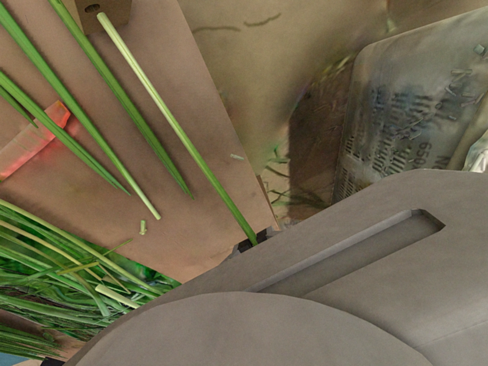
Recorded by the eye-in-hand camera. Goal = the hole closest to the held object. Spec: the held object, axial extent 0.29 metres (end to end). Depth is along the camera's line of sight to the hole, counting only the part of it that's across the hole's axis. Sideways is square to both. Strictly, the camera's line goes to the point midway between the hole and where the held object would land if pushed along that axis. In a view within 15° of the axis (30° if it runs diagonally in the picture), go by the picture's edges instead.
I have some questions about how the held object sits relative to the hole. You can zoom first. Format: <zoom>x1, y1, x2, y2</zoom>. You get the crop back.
<zoom>60, 0, 160, 100</zoom>
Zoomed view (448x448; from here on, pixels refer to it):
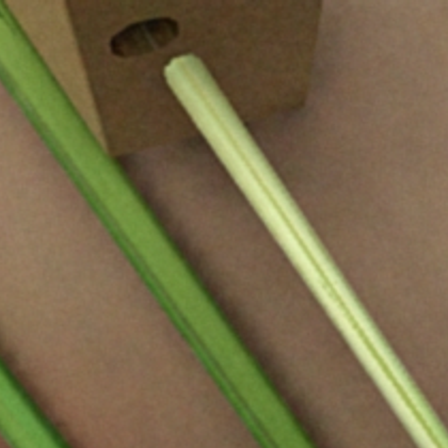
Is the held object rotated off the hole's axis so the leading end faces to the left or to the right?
left
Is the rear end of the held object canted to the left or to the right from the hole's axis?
right
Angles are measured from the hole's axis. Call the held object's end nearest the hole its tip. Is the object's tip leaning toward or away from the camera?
It's leaning away from the camera.
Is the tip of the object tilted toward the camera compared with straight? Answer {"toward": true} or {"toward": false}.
{"toward": false}
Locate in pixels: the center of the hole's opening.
(144, 37)
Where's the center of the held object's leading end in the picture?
(177, 61)
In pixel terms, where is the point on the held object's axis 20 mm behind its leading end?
(294, 234)
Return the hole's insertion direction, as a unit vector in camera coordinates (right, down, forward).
[-0.35, -0.78, -0.51]
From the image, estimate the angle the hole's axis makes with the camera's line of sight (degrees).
71
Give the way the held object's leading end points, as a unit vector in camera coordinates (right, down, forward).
[-0.50, -0.81, -0.31]
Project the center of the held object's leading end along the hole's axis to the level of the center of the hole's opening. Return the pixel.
(159, 31)
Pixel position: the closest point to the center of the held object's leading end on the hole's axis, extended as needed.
(163, 67)
